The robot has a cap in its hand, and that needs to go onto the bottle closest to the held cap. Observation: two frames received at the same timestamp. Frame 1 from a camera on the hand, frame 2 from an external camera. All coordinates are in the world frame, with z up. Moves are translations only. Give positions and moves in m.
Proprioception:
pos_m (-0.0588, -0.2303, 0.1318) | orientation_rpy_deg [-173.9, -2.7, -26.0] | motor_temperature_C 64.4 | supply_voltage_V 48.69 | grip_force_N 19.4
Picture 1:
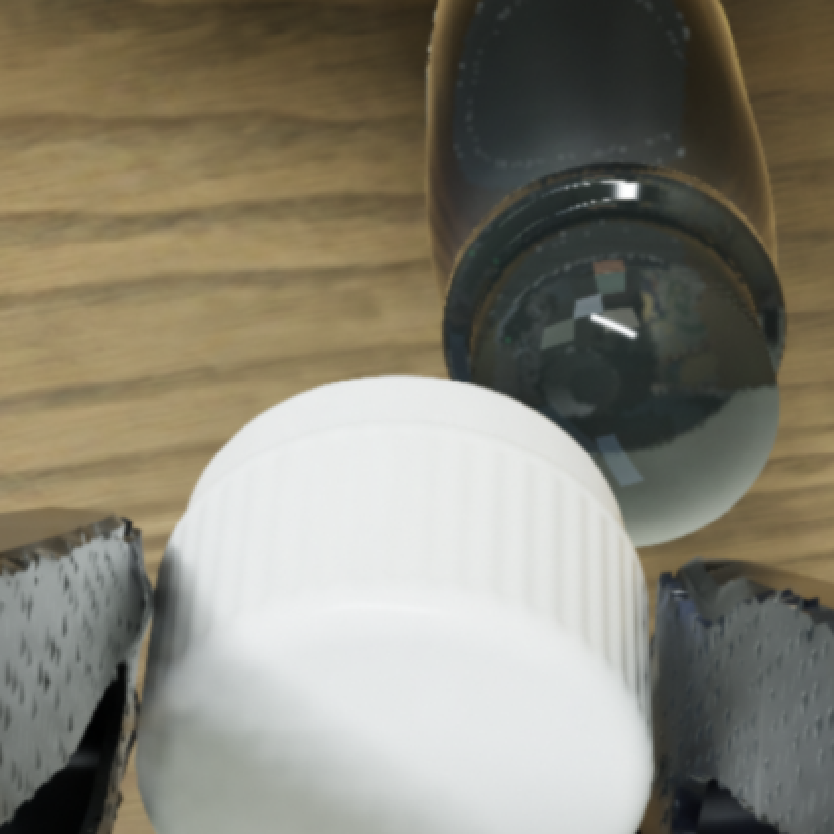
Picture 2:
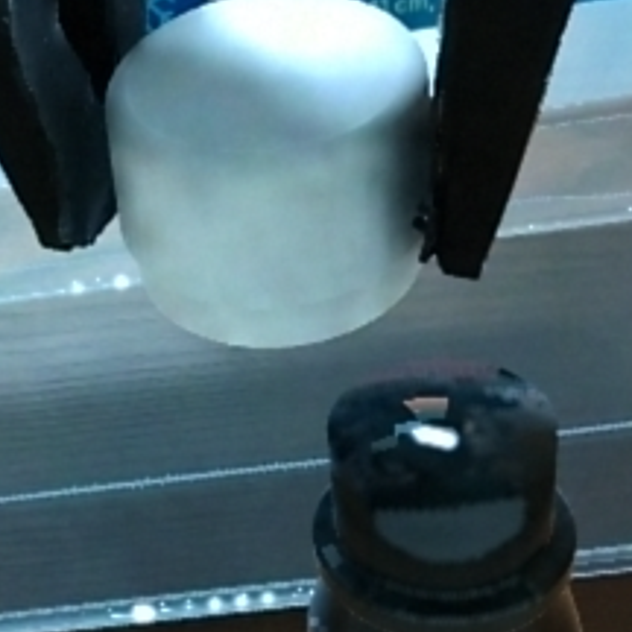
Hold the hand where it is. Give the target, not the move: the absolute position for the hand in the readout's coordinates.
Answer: (-0.0588, -0.2303, 0.1318)
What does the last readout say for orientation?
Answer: [-173.9, -2.7, -26.0]
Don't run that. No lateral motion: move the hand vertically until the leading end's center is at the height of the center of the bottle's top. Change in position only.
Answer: (0.0000, 0.0000, -0.0220)
